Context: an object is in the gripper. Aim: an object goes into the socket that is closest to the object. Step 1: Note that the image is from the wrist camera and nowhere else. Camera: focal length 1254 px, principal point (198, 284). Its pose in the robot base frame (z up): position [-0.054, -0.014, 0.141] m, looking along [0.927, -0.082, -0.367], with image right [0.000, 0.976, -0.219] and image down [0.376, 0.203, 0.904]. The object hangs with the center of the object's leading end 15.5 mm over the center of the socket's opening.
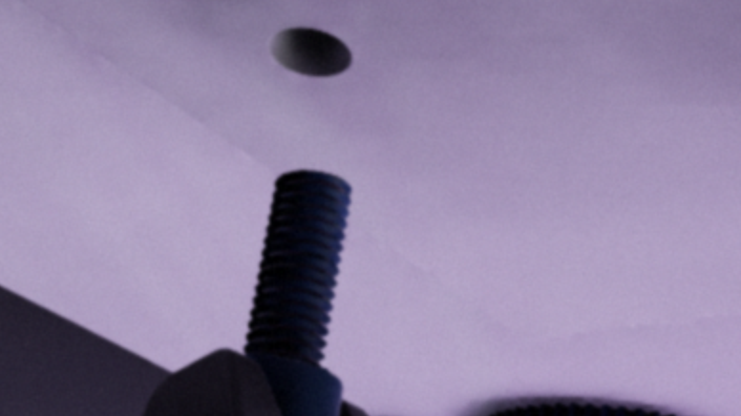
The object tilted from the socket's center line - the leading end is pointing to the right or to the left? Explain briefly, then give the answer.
Leading end at (313, 186)
20 mm back along its center line: (280, 373)
If it were straight, that would be at (275, 368)
The difference has a component of 6.2 px to the right
At about 10.41 px/mm, that's 6.2 / 10.41 = 0.6 mm
Its tail end leans asin(0.6 / 20) = 2° that way, so its leading end points to the left
Final answer: left
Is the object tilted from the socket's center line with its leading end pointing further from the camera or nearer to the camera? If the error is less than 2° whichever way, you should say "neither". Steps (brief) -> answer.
If it were straight, the object would be seen about 63° from end-on
It's seen about 67° from end-on
Its tail end leans 67 - 63 = 4° further from the camera, so its leading end points nearer to the camera
Final answer: nearer
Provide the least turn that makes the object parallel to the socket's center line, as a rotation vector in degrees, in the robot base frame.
[2, -4, 0]
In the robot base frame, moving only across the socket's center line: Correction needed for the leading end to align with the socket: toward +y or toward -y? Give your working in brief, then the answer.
Move to the right ≈ -3.4 mm, along [0.02, 1.00, 0.00]
Move further from the camera ≈ 0.4 mm, along [1.00, -0.02, 0.00]
y: -3.4 × 1.0 + 0.4 × -0.02 = -3.4 mm
Final answer: -y
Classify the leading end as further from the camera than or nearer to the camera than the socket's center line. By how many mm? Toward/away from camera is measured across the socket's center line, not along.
0.4 mm nearer
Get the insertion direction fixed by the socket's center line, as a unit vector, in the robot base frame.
[0.00, 0.00, -1.00]
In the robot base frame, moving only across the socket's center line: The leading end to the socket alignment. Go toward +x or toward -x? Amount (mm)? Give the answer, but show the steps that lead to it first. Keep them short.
Move to the right ≈ -3.4 mm, along [0.02, 1.00, 0.00]
Move further from the camera ≈ 0.4 mm, along [1.00, -0.02, 0.00]
x: -3.4 × 0.02 + 0.4 × 1.0 = 0.3 mm
Final answer: 0.3 mm +x
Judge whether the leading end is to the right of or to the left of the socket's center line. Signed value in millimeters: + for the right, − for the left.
3.4
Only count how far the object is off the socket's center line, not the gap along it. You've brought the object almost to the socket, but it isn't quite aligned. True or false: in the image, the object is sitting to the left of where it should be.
False
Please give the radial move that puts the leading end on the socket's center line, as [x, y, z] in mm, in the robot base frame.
[0.3, -3.4, 0.0]
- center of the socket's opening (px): (309, 53)
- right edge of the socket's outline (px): (350, 62)
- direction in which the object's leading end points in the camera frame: [0.19, -0.93, 0.31]
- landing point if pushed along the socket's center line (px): (340, 58)
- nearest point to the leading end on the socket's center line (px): (281, 180)
